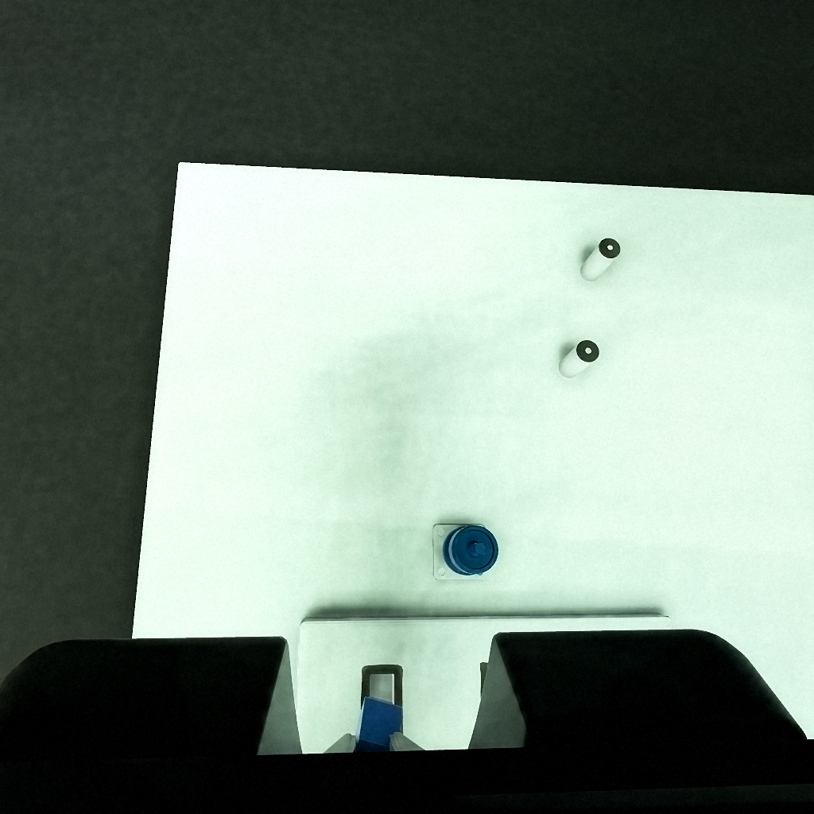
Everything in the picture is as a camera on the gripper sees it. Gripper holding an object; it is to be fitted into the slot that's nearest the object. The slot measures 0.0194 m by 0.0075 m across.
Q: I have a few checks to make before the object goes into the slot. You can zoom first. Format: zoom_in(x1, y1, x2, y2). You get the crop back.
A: zoom_in(280, 624, 470, 814)
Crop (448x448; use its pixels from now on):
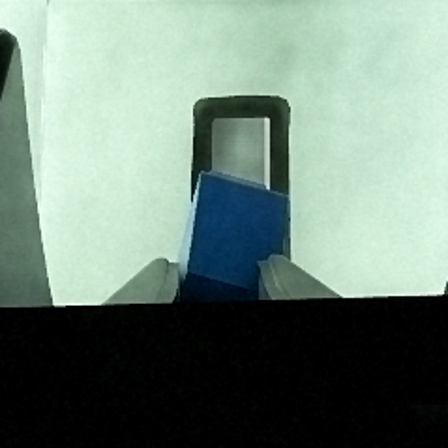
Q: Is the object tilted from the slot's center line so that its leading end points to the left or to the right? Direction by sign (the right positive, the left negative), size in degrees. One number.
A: 1
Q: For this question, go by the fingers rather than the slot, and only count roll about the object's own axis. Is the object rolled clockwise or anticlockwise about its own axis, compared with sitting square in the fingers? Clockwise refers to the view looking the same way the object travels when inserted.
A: clockwise
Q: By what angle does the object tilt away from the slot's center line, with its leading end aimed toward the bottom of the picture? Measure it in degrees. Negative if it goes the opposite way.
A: 0
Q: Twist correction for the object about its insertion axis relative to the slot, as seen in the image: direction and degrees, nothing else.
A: counterclockwise 15°
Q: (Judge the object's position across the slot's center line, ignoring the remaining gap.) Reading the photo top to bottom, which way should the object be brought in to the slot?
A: Toward the top
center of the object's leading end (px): (215, 265)
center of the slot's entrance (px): (241, 201)
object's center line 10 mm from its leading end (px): (216, 291)
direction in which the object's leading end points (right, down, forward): [-0.07, 0.24, 0.97]
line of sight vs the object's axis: 14°
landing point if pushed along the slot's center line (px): (209, 222)
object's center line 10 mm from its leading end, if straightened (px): (218, 290)
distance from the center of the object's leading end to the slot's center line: 5 mm
